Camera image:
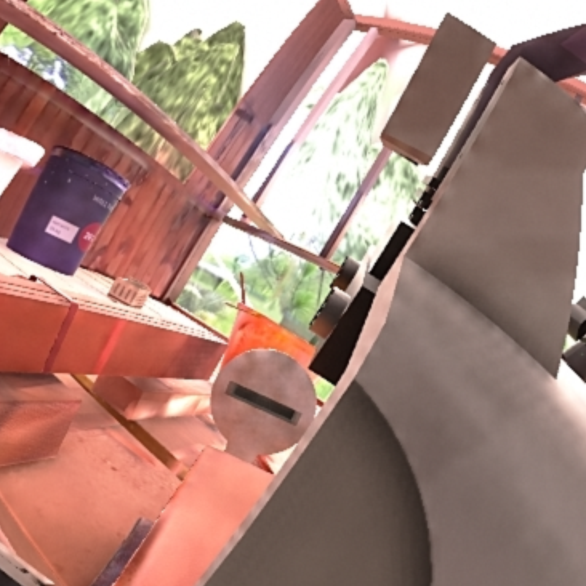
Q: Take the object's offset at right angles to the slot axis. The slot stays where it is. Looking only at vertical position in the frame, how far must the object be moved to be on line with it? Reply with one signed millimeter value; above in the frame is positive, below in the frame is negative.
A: +16.6 mm
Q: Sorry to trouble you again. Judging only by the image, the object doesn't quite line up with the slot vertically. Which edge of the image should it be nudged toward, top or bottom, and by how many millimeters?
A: Top, 16.6 mm
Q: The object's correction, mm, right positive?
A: 2.8 mm
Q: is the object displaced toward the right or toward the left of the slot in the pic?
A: toward the left
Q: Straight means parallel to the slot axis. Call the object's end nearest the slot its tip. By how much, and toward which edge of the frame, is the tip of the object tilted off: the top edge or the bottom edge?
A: 3° toward the top edge
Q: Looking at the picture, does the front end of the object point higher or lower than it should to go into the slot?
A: higher
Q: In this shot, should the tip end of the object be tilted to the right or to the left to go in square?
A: It should be tilted to the left.
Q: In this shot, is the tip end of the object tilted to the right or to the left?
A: It's tilted to the right.
